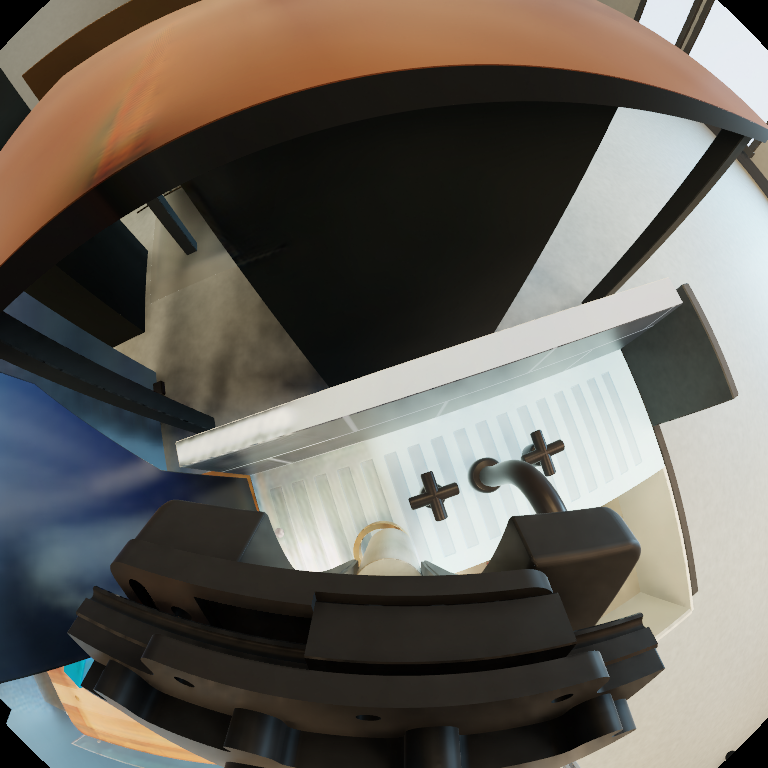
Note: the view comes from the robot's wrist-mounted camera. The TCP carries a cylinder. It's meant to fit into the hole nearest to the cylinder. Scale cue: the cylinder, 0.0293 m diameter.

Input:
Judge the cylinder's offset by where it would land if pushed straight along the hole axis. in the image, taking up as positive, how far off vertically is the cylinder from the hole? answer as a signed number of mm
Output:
+4.2 mm
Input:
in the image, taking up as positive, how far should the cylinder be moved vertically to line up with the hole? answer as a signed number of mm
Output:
-4.2 mm
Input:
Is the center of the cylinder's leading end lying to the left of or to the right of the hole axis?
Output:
Right
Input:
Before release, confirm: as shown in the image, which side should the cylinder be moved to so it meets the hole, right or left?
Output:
Left
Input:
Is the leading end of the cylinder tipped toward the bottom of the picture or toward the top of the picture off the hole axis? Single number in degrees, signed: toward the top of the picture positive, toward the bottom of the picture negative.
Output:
+0.7
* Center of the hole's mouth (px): [382, 551]
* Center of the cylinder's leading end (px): [390, 550]
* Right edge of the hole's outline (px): [406, 551]
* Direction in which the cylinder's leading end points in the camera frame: [0.02, 0.27, 0.96]
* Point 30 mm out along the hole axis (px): [381, 560]
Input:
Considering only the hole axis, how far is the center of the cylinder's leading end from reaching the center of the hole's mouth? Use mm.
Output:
Unclear when looking along the axis: probably 0 to 25 mm. A look from the side would settle it.
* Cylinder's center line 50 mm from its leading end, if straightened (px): [389, 568]
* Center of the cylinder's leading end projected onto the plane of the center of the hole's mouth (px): [390, 545]
